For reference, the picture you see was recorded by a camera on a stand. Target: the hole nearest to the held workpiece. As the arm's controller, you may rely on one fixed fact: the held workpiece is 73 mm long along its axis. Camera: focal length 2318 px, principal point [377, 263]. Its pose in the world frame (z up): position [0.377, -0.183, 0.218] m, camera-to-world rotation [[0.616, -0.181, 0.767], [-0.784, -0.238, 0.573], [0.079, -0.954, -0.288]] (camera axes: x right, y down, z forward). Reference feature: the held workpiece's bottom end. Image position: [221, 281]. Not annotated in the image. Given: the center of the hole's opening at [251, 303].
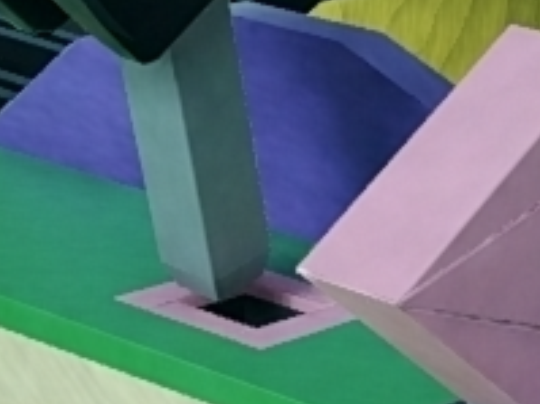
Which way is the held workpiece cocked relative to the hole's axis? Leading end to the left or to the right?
Right
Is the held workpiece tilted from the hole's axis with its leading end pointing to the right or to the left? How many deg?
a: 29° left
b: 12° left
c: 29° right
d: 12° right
d
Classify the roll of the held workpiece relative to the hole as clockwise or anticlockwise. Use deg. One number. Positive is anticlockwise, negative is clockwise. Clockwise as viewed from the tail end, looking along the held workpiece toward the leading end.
-5
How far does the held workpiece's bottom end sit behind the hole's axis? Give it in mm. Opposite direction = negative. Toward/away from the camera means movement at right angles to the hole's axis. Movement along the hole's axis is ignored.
+2.8
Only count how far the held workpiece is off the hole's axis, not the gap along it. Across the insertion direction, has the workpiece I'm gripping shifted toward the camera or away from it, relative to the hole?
It has shifted away from the camera.
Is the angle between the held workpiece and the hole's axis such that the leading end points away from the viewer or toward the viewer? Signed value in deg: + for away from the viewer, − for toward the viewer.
+14
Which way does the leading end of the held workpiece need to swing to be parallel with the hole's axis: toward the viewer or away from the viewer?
Toward
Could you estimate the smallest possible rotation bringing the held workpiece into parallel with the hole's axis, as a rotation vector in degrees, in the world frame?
[1, 18, 0]
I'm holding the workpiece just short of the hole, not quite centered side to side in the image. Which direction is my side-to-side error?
Leftward.
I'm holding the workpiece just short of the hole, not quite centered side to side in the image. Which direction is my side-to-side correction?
Rightward.
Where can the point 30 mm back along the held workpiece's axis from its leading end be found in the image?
[180, 63]
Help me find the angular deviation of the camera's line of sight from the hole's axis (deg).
72°
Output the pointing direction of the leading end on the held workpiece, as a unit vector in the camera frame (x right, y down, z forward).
[0.13, 0.85, 0.51]
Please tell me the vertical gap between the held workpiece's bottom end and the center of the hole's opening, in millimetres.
1.7 mm
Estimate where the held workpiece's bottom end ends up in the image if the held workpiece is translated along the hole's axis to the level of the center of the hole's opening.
[220, 294]
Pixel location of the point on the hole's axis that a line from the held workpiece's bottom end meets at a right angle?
[251, 290]
